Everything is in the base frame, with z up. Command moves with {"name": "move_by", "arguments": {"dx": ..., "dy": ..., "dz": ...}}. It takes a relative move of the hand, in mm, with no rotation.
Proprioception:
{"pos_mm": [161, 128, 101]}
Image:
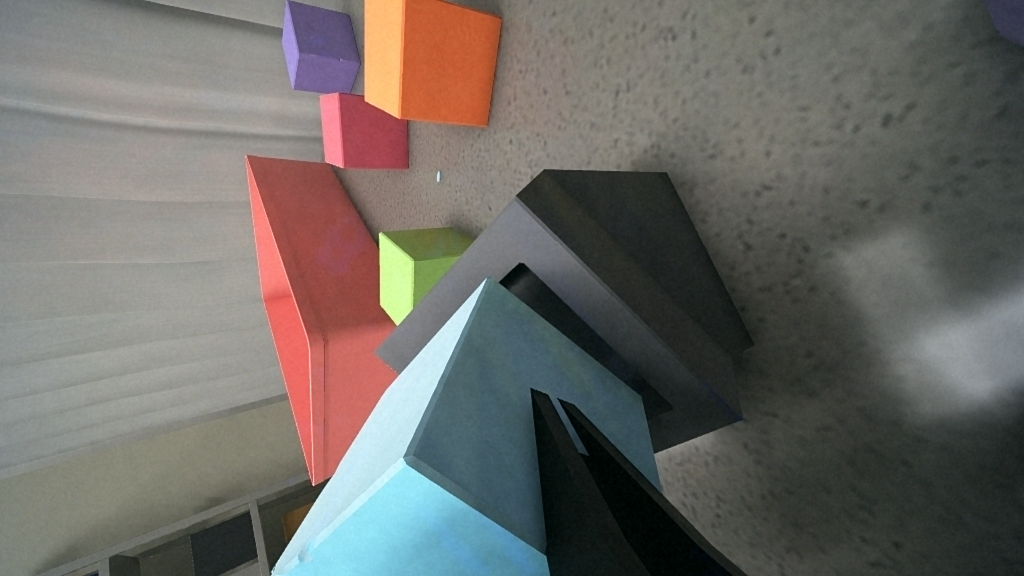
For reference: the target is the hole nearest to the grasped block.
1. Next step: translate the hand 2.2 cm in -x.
{"name": "move_by", "arguments": {"dx": -22, "dy": 0, "dz": 0}}
